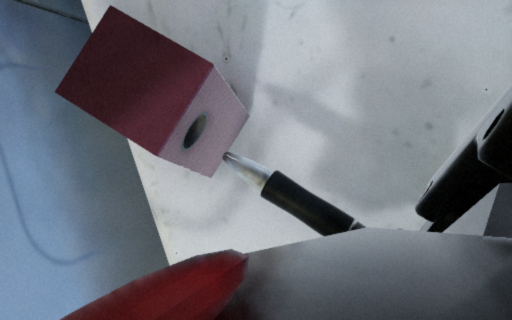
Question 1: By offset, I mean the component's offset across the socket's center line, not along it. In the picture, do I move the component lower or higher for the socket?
Move it higher in the picture.
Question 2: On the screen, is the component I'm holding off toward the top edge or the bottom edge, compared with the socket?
bottom
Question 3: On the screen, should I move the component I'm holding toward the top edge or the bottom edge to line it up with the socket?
top
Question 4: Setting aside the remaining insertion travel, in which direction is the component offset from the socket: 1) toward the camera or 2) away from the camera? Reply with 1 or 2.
2
